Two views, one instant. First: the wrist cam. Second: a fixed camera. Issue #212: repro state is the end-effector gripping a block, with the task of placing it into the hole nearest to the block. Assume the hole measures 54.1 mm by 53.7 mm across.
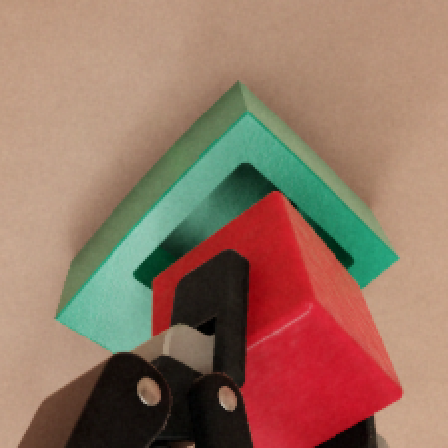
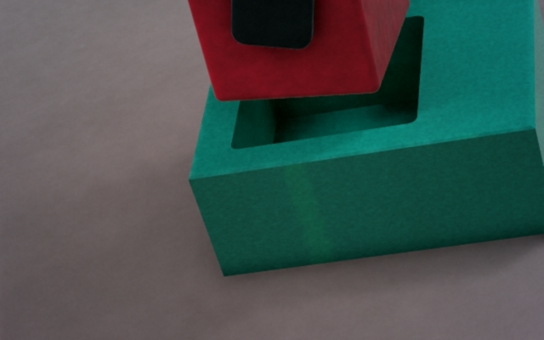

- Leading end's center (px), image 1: [258, 280]
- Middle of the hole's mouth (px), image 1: [245, 267]
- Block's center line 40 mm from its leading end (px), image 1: [279, 375]
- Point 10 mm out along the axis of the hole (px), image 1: [248, 285]
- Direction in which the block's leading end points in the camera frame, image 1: [-0.21, -0.68, 0.70]
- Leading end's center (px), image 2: [315, 54]
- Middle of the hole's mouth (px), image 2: [330, 80]
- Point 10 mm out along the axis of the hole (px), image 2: [321, 52]
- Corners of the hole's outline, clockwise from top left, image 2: [251, 43], [424, 14], [416, 122], [229, 150]
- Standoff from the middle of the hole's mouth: 8.1 mm
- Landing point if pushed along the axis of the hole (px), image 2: [322, 77]
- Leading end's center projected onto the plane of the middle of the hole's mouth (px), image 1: [256, 266]

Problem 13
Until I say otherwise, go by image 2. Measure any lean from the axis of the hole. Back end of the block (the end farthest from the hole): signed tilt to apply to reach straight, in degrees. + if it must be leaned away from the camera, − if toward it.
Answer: -2.8°

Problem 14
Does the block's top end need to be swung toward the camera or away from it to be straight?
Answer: The top end needs to be swung toward the camera.

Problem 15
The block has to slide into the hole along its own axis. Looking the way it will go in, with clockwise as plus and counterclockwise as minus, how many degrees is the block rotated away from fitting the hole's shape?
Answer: +7.5°

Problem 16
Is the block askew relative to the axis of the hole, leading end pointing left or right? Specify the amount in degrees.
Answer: Left, 2.6 degrees

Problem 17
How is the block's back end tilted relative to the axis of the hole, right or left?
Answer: Right

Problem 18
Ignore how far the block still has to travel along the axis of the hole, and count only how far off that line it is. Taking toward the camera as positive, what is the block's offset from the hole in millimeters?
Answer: -2.9 mm

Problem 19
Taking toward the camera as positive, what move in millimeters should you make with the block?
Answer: 2.9 mm

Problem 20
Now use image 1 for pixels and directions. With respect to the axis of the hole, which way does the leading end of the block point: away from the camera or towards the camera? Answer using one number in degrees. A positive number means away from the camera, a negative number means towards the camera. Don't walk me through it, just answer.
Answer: -3.8
